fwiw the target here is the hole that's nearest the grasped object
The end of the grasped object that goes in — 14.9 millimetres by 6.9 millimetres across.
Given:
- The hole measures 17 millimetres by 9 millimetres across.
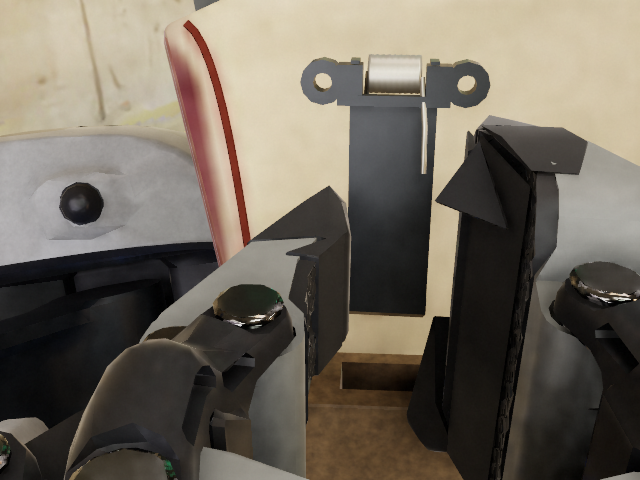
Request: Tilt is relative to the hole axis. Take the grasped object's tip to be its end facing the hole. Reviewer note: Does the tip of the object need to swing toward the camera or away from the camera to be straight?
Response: The tip needs to swing 5° away from the camera.
